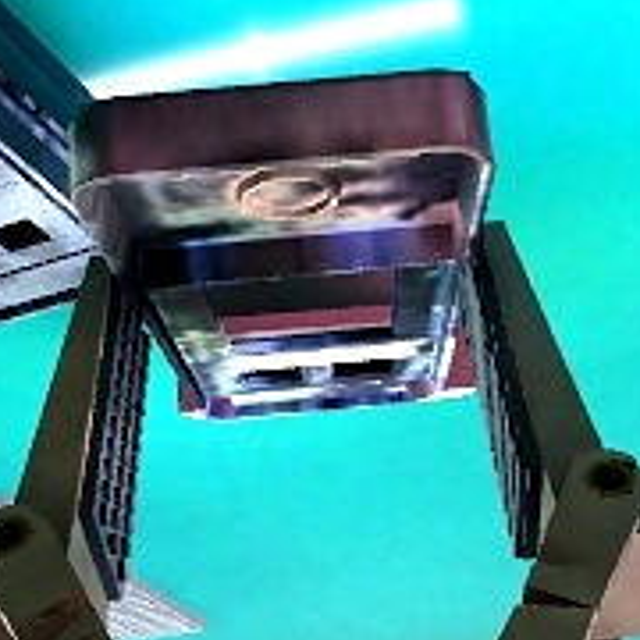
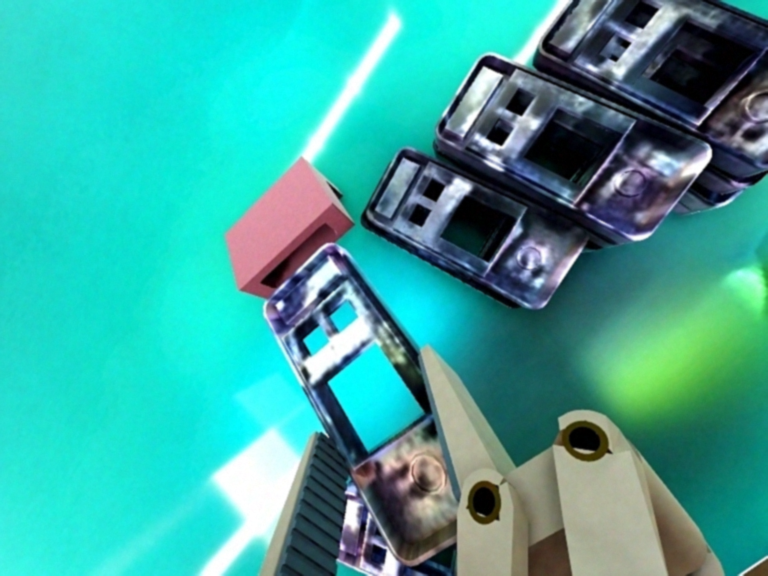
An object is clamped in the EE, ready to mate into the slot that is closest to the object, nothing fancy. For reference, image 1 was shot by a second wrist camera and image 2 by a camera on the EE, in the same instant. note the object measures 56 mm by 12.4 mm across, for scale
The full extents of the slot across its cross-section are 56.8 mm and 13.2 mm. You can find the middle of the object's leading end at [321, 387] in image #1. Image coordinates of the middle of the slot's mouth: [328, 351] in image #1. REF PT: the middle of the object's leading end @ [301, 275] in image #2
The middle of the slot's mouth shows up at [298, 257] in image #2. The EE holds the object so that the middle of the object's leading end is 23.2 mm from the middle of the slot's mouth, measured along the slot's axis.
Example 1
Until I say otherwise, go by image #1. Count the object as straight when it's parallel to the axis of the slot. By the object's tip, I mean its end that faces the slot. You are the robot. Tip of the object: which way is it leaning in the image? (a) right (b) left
a
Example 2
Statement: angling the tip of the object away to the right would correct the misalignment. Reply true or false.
false
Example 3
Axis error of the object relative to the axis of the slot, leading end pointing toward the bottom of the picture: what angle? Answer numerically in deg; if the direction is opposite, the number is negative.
12.1
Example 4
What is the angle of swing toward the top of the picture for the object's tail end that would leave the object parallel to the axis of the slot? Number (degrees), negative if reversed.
-12.1
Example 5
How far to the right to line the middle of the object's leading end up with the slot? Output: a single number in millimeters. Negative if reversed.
2.1
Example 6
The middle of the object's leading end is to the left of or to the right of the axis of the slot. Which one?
Left
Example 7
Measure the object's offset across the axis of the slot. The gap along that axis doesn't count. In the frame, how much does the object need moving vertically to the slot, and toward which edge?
10.7 mm, toward the top edge
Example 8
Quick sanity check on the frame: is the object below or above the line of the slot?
Below
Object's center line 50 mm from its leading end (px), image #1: [310, 320]
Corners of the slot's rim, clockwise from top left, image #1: [217, 335], [434, 317], [439, 368], [221, 386]
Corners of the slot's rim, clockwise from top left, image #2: [258, 282], [324, 222], [338, 233], [275, 289]
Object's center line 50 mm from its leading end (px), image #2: [350, 352]
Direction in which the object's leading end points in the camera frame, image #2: [-0.57, -0.75, 0.32]
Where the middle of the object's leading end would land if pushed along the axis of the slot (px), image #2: [289, 247]
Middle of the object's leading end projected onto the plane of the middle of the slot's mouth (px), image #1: [320, 392]
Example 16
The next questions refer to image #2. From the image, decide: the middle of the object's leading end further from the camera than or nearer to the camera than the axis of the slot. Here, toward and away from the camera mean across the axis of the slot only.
Nearer
